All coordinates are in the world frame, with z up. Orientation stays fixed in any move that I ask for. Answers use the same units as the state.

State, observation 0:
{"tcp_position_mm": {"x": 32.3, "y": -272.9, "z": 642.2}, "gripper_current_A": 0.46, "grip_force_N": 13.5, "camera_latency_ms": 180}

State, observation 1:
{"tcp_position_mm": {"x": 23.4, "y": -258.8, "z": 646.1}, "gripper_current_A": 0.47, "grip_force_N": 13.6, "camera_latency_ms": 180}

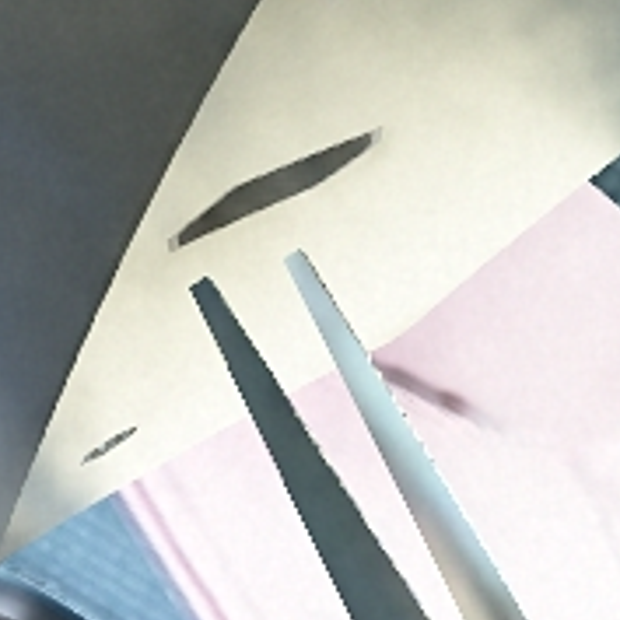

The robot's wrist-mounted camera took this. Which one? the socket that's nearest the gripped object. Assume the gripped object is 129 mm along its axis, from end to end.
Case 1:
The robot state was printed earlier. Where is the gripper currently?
{"x": 23.4, "y": -258.8, "z": 646.1}
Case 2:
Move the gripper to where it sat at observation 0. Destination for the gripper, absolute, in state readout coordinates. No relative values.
{"x": 32.3, "y": -272.9, "z": 642.2}
